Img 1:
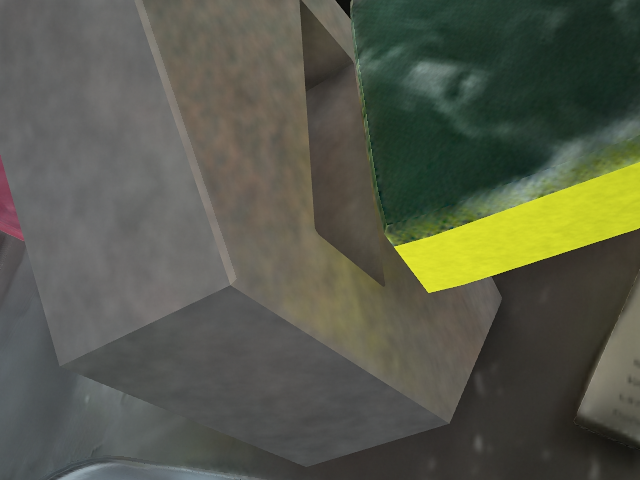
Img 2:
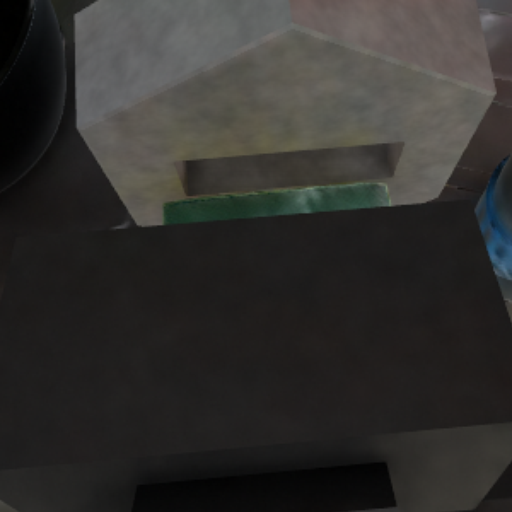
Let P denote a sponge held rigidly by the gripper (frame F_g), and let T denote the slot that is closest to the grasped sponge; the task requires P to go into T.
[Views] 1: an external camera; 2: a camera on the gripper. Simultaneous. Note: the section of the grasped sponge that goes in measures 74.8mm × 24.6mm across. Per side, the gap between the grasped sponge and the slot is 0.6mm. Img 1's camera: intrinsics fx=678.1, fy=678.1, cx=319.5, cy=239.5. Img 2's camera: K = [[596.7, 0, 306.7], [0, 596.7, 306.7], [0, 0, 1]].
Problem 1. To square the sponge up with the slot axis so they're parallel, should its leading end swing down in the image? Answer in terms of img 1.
Yes

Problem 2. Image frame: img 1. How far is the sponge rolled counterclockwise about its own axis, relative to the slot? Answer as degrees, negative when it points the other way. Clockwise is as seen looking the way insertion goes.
-1

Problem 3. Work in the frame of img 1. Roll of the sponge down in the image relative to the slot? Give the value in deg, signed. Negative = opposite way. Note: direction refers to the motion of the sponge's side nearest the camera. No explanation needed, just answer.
-1

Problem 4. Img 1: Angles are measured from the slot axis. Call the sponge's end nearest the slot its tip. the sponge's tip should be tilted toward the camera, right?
no

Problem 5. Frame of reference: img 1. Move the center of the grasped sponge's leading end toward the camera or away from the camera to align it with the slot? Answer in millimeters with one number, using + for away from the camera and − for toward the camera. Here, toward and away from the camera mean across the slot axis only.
3

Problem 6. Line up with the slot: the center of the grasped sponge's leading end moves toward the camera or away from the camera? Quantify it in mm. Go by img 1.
Away, 3 mm

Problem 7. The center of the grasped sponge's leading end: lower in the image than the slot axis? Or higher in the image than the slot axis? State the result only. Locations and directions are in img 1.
Lower

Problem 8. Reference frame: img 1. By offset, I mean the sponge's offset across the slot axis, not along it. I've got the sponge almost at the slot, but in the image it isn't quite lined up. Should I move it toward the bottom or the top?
top

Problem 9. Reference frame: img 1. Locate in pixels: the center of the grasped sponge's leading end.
(381, 134)

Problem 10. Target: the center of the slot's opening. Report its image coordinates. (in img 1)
(338, 129)

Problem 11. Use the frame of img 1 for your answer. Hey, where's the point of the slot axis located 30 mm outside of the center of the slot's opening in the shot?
(453, 65)

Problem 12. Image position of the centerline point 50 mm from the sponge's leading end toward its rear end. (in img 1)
(610, 38)

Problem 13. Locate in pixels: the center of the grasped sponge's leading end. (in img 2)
(275, 200)

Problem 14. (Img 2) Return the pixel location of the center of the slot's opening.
(290, 170)

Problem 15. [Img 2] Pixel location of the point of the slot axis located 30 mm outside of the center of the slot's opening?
(300, 251)

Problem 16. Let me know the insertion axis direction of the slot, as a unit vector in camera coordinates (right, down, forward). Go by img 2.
[-0.11, -0.96, 0.25]

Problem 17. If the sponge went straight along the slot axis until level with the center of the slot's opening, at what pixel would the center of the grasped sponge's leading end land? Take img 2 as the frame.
(272, 174)

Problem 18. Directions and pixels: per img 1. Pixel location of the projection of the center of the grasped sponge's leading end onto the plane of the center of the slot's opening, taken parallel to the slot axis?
(345, 153)

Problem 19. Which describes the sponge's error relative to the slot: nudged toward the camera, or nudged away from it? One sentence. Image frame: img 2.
It's nudged away from the camera.

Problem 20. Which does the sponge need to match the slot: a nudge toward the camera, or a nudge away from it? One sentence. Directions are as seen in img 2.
It needs a nudge toward the camera.
